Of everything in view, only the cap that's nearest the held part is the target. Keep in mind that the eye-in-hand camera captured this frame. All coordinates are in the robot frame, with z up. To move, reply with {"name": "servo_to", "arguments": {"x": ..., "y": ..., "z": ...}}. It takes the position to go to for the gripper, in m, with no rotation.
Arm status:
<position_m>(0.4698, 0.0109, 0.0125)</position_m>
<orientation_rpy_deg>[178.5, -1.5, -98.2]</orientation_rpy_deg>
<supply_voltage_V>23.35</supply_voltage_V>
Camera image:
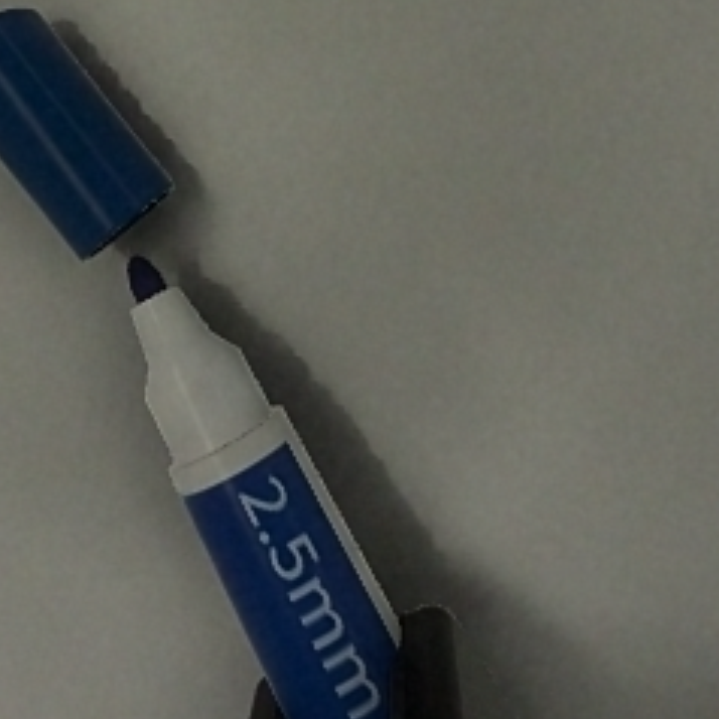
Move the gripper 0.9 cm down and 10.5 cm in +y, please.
{"name": "servo_to", "arguments": {"x": 0.4698, "y": 0.1159, "z": 0.0035}}
